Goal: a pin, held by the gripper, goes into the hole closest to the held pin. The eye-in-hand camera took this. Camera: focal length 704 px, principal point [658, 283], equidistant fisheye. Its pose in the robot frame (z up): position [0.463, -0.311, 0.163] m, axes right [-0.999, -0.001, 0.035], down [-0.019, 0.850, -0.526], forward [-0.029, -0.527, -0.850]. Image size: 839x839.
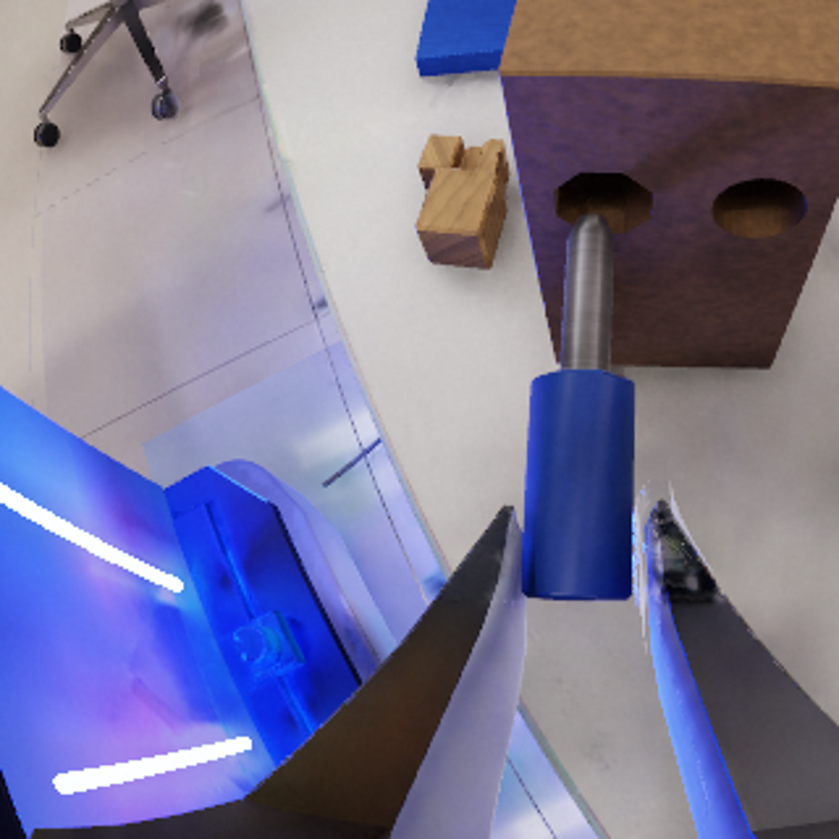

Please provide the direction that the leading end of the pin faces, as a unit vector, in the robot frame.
[0.00, -0.99, 0.13]

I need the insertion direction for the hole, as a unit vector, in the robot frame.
[-0.01, -1.00, 0.00]

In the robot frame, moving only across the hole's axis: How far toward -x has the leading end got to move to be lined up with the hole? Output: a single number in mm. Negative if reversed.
2

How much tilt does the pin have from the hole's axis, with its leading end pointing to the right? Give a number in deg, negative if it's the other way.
-1.3

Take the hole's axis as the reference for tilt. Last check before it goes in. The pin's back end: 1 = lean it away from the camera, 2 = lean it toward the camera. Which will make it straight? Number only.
2

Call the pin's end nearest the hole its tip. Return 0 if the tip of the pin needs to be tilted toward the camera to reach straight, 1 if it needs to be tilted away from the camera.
1

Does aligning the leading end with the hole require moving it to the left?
no

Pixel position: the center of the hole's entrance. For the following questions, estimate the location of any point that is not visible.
[603, 204]

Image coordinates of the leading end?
[592, 220]

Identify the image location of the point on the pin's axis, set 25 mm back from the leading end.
[585, 357]

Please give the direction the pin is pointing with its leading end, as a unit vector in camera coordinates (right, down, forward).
[0.00, -0.91, 0.42]

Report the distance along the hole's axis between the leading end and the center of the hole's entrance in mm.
3 mm

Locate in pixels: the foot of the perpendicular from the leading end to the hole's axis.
[602, 217]

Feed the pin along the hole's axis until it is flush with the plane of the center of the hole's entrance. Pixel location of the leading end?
[593, 207]

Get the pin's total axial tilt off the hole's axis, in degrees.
7.2°
